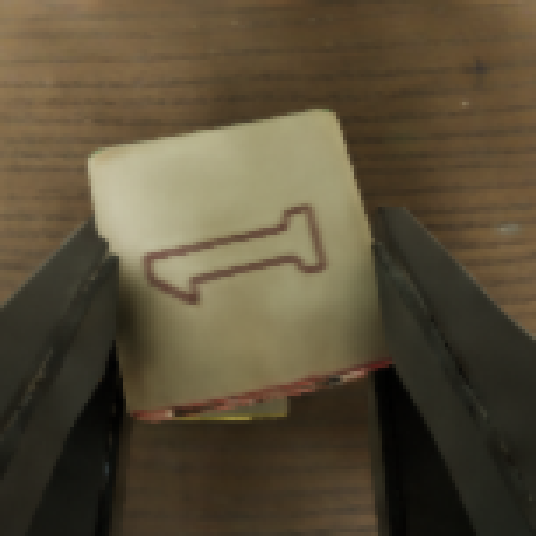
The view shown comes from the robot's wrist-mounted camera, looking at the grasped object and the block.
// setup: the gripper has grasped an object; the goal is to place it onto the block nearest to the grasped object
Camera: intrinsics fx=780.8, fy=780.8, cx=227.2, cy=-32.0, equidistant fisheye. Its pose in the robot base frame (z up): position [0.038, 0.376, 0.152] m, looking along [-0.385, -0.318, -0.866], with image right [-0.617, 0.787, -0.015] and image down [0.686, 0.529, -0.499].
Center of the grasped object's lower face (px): (233, 302)
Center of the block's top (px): (185, 322)
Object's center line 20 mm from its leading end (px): (238, 273)
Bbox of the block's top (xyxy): [90, 223, 286, 420]
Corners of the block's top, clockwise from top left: (92, 227), (276, 223), (286, 418), (90, 420)
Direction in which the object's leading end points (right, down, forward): [-0.02, 0.57, 0.82]
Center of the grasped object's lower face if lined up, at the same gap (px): (181, 319)
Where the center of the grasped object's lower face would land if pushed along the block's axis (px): (234, 307)
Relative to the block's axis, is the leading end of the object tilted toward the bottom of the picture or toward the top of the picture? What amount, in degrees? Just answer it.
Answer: 4° down
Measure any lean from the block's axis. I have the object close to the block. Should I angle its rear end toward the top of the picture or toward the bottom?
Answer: Bottom
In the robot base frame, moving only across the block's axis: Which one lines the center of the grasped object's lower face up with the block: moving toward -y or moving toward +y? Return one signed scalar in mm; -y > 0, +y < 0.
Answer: 4.2
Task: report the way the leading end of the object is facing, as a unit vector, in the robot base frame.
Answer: [0.08, 0.02, -1.00]
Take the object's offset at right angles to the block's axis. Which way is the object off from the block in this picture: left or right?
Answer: right
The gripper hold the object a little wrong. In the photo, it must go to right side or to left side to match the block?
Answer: Left side
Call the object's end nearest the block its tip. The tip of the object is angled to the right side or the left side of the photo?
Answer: It is angled to the left side.
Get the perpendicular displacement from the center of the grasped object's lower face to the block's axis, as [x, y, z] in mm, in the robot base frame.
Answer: [6.6, -4.2, 0.0]
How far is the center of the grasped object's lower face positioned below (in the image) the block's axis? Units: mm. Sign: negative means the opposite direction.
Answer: -2.5
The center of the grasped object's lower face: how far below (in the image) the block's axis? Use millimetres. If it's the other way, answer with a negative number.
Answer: -2.5
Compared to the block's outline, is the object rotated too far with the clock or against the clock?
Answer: against
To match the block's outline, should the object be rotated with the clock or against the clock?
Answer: with
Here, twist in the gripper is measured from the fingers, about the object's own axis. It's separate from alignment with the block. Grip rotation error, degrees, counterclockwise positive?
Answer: +12°
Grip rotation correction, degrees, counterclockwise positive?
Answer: -12°
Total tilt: 5°
